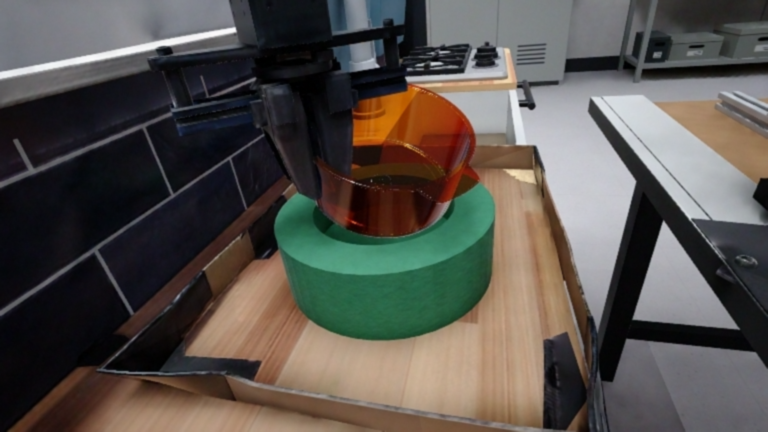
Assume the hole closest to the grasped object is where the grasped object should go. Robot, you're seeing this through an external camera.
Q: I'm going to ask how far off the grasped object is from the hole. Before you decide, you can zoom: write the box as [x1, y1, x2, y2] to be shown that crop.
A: [240, 40, 550, 350]
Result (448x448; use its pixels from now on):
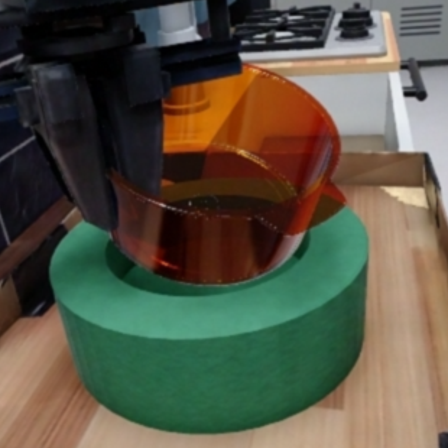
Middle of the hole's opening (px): [206, 237]
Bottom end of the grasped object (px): [204, 208]
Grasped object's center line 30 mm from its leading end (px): [211, 145]
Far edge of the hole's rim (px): [201, 196]
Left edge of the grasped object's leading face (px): [101, 207]
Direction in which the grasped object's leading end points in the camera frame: [-0.09, 0.65, 0.76]
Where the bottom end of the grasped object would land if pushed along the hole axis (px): [207, 241]
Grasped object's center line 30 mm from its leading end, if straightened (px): [195, 132]

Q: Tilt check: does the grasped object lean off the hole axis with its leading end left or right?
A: Left

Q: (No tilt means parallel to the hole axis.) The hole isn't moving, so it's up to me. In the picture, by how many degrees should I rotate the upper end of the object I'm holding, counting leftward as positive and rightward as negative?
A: 10°

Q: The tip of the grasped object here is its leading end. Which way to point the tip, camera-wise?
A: Toward the camera.

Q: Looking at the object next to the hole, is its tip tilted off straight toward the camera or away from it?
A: Its tip is tilted off away from the camera.
